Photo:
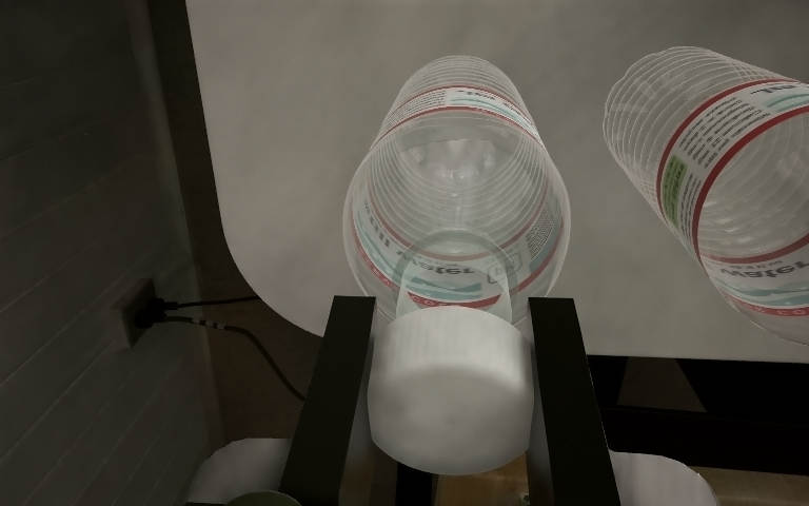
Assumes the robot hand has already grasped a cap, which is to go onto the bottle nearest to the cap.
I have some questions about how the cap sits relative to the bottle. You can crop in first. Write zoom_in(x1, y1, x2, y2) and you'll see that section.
zoom_in(270, 40, 660, 430)
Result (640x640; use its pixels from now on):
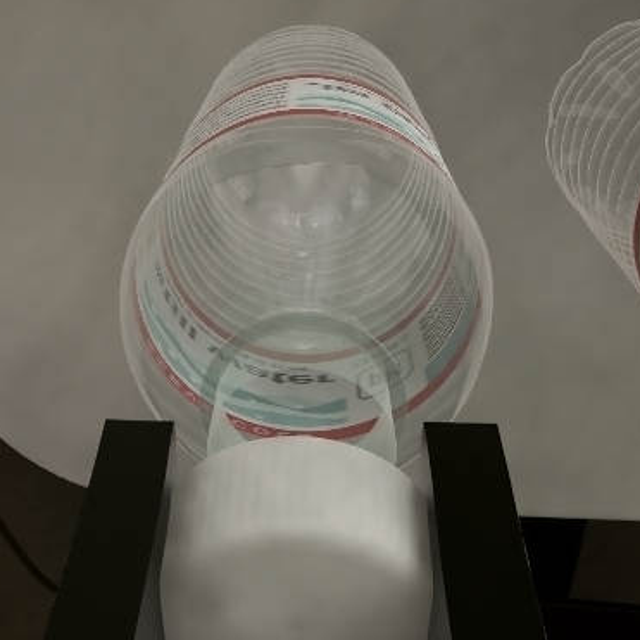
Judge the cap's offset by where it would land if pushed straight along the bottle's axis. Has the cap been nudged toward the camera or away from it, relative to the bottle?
Toward it
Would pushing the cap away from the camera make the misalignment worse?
No
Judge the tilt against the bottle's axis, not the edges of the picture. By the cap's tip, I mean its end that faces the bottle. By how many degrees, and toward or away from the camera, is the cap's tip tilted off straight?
11 degrees, toward the camera.
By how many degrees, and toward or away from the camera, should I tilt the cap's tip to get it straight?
11 degrees, away from the camera.
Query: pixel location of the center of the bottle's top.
x=302, y=411
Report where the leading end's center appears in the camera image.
x=297, y=540
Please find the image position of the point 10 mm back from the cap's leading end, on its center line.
x=294, y=621
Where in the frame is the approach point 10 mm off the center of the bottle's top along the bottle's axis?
x=300, y=449
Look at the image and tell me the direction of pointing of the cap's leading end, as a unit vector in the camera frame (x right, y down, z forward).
[0.08, -0.58, 0.81]
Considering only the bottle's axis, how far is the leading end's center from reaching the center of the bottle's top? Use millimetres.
37 mm
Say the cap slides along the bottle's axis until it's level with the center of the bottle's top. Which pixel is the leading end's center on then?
x=302, y=377
